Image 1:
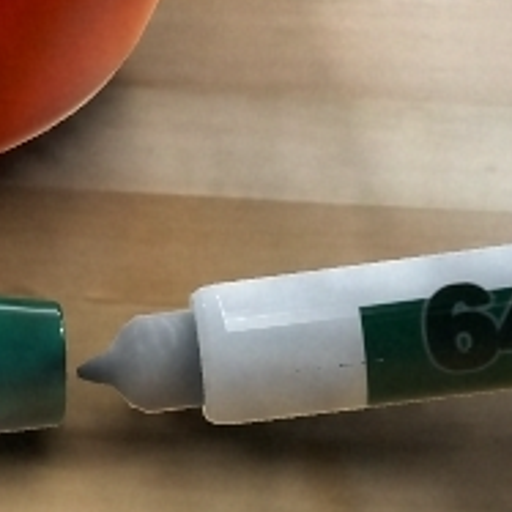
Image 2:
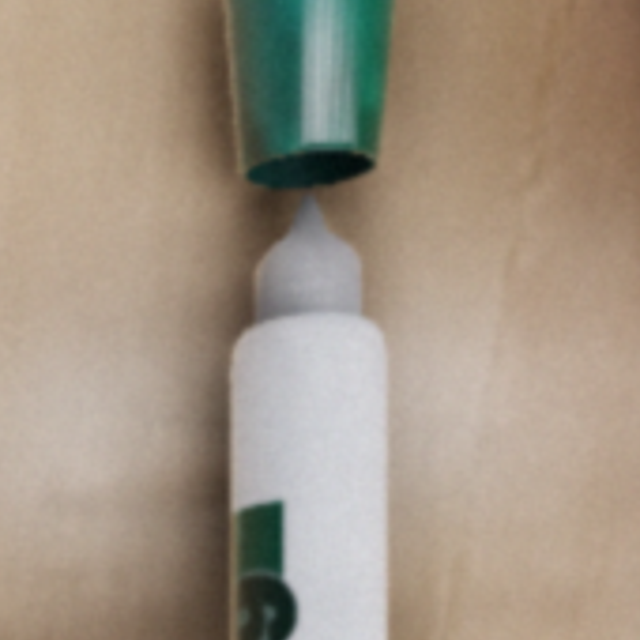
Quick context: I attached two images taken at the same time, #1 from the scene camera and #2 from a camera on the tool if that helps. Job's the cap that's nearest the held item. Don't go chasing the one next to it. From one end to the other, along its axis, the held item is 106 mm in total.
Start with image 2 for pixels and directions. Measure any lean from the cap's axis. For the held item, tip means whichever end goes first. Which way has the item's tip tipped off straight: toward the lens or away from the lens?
Away from the lens, by 8°.

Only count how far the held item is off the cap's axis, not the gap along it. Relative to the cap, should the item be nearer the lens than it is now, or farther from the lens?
Nearer

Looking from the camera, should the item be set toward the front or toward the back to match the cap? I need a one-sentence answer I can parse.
It should be set toward the front.

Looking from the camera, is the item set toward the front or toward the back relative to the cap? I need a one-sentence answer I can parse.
It is set toward the back.
